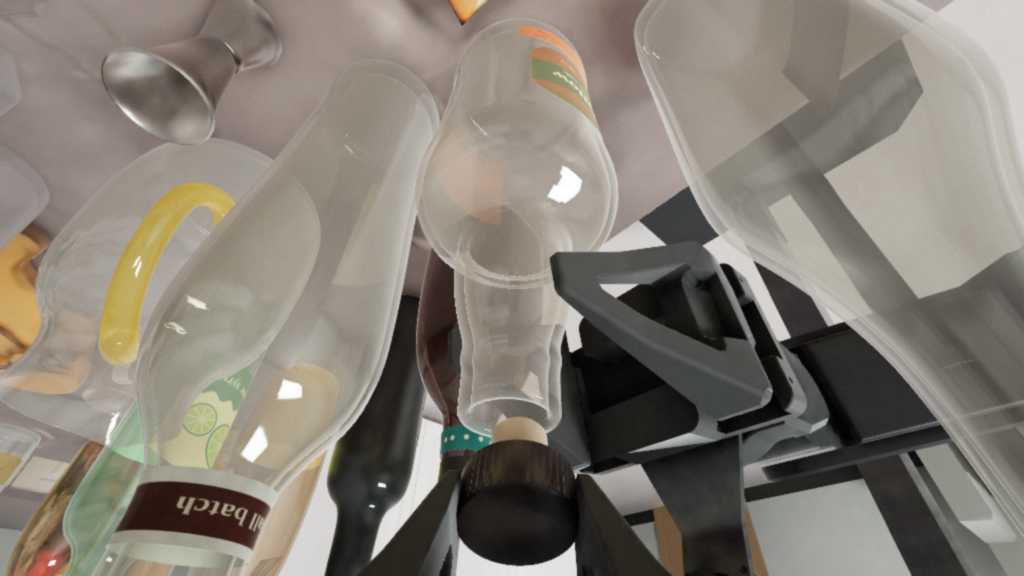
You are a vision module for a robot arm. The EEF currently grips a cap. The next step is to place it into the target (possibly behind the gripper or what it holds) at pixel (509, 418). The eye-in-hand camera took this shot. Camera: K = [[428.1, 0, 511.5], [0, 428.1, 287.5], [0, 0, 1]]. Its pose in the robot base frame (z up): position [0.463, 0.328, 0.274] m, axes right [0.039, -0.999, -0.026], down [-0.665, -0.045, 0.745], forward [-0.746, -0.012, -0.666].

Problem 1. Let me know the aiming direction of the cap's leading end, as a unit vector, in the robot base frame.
[-0.39, -0.02, -0.92]
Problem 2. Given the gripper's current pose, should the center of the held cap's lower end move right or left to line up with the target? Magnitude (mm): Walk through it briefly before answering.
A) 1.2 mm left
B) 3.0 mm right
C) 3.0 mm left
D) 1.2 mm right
Leading end at [519, 436], target at [509, 418]
Gap along the axis ≈ 5.2 mm
Pushed straight in, it lands at [519, 418]
Its miss has a component of 10.4 px right
Scale that way ≈ 3.5 px/mm
Offset = 10.4 / 3.5 = 3.0 mm
Final answer: C
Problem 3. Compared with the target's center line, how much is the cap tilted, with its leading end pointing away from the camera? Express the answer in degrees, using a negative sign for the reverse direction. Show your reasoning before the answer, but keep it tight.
If it were straight, the cap would be seen about 67° from end-on
It's seen about 44° from end-on
Its tail end leans 67 - 44 = 23° towards the camera, so its leading end points away from the camera
Final answer: 23
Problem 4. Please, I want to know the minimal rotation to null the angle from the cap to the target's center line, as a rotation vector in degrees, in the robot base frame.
[1, -23, 0]
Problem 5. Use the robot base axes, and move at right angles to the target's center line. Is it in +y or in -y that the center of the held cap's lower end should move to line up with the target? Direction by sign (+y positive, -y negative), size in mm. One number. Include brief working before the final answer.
Move right ≈ -3.0 mm, along [0.03, -1.00, 0.00]
Move away from the camera ≈ 0.1 mm, along [-1.00, -0.03, 0.00]
y: -3.0 × -1.0 + 0.1 × -0.03 = 3.0 mm
Final answer: 3.0
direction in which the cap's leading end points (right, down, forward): [0.03, -0.42, 0.91]
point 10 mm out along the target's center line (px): [507, 453]
